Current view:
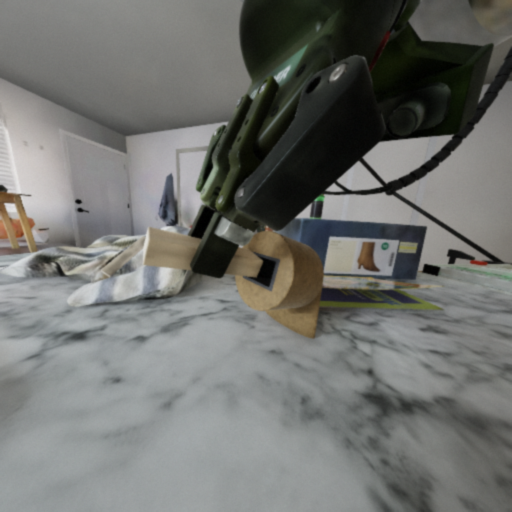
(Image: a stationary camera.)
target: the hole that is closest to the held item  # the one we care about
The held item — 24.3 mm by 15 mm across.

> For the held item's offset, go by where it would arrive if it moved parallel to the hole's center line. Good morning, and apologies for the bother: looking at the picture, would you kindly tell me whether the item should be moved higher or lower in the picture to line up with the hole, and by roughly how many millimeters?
Lower, by 4.5 mm

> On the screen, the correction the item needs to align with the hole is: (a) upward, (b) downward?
(b) downward

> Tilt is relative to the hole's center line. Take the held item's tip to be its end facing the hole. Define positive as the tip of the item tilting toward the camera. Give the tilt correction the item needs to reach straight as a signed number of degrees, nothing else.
-7

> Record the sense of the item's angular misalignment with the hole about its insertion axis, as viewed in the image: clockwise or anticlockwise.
clockwise

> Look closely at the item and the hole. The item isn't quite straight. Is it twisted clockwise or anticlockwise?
clockwise

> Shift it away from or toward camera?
Toward

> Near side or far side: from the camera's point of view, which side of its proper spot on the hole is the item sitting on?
Far side
